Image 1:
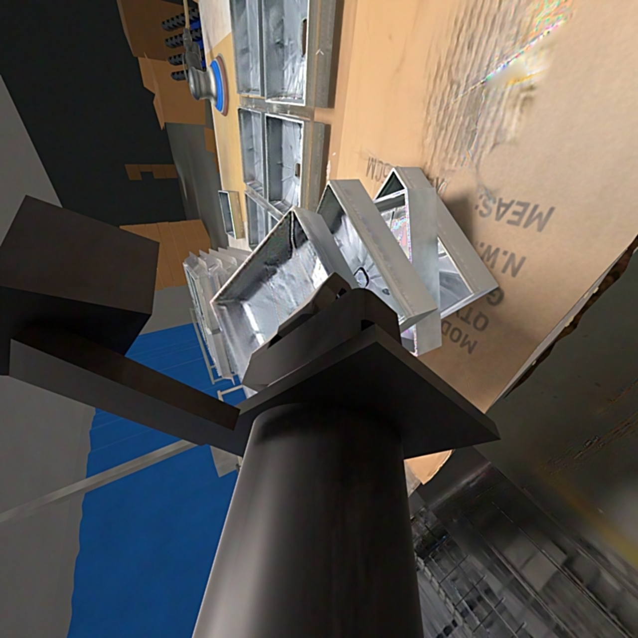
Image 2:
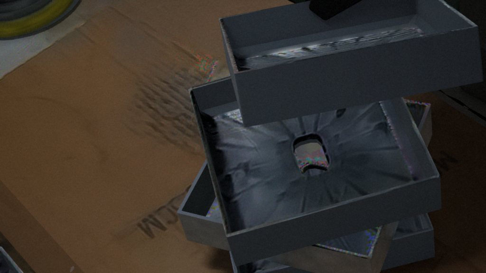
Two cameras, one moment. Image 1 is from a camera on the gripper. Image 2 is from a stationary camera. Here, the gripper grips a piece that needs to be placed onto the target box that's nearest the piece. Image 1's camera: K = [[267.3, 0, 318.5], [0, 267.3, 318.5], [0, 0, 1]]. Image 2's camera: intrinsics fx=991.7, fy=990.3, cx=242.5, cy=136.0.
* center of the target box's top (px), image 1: x=333, y=288
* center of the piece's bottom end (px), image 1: x=302, y=327
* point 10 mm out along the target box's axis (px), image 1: x=324, y=290
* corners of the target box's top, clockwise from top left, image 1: x=328, y=178, x=408, y=318, x=337, y=370, x=293, y=271
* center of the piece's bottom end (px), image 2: x=342, y=72
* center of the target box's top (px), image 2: x=305, y=129
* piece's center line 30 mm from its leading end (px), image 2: x=335, y=23
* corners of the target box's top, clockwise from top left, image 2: x=187, y=87, x=374, y=35, x=441, y=177, x=225, y=238
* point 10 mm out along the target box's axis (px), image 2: x=303, y=118
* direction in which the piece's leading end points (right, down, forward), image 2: [0.18, 0.92, 0.35]
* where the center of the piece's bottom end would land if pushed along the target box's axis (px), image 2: x=349, y=121
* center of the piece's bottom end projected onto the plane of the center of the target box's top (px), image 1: x=344, y=315
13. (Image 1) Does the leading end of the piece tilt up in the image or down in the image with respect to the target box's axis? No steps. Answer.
down
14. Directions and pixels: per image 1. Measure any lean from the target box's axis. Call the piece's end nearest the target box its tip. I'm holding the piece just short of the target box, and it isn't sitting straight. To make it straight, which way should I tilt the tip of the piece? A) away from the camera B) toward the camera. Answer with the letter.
B
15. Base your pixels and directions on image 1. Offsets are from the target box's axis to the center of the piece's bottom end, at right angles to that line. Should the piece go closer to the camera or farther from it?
Farther
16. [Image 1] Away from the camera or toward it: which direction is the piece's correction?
Away from the camera.
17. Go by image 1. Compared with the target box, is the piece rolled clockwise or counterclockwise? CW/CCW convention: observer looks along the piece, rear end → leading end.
clockwise
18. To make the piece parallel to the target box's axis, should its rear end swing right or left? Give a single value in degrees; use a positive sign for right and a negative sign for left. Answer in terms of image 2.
0.2
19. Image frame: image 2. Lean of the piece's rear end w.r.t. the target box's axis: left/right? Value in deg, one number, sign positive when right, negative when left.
-0.2
